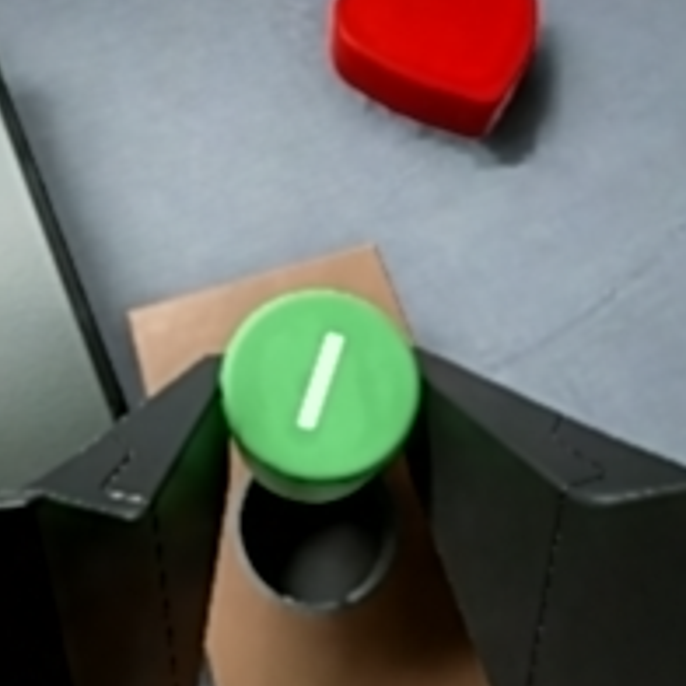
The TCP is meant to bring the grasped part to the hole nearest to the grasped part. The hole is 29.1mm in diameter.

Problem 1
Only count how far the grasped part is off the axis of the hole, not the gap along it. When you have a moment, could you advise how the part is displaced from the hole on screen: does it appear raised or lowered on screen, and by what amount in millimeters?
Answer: Raised, 16.5 mm
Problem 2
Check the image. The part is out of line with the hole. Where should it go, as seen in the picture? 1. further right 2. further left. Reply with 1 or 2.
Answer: 1
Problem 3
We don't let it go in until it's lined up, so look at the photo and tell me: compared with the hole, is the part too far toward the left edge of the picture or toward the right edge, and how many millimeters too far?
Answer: Toward the left edge, 1.1 mm
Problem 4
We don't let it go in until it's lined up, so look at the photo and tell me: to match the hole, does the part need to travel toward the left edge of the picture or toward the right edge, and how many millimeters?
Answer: Toward the right edge, 1.1 mm
